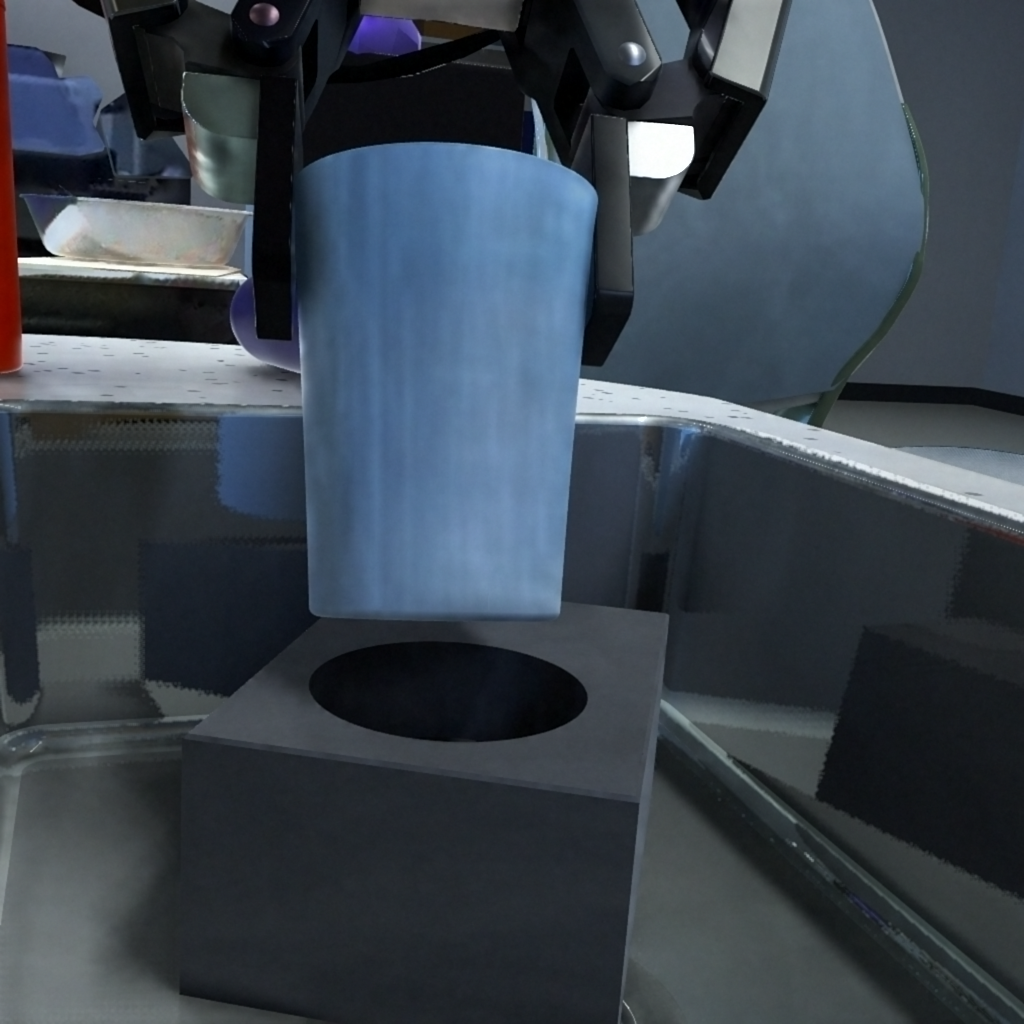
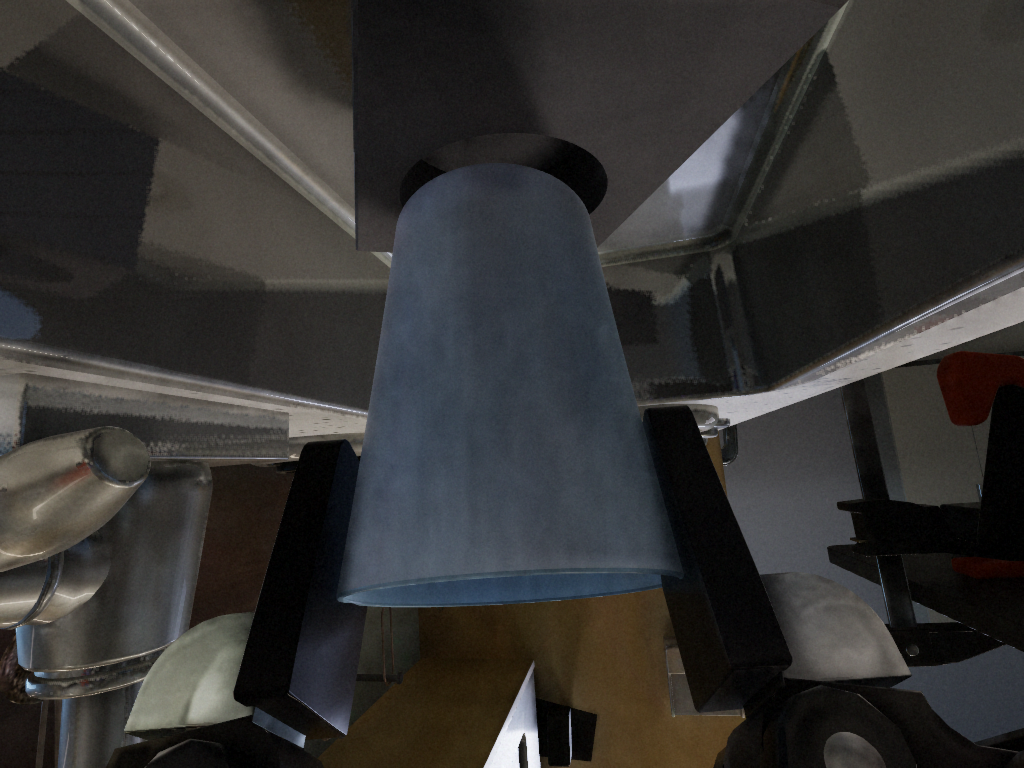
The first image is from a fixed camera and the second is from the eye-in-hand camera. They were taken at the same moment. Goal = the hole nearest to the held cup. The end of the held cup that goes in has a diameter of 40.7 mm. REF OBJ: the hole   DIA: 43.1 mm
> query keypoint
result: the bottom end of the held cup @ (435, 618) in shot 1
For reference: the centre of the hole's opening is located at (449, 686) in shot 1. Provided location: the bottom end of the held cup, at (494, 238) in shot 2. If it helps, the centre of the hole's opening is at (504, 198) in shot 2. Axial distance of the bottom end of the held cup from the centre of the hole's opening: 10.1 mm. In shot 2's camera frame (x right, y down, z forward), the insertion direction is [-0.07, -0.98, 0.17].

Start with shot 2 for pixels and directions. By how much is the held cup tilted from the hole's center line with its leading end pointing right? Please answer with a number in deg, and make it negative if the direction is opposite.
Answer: 1

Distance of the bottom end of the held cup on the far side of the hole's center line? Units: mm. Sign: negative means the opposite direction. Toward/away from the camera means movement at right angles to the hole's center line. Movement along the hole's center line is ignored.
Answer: -2.9

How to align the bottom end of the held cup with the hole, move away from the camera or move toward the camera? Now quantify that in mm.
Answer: away, 2.9 mm

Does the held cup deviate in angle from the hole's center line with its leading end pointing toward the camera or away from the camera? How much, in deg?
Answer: away, 16 degrees

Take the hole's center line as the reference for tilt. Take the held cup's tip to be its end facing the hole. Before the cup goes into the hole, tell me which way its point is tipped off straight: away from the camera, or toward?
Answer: Away
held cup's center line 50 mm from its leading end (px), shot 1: (443, 301)
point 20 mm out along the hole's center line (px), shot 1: (456, 561)
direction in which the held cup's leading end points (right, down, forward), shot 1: [-0.02, 1.00, -0.07]
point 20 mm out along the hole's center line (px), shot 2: (510, 289)
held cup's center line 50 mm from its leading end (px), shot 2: (507, 481)
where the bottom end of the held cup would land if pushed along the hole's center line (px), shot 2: (491, 192)
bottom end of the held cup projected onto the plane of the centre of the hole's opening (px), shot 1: (431, 679)

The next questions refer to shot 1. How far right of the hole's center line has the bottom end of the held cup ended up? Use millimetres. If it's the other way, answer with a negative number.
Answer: -2.8
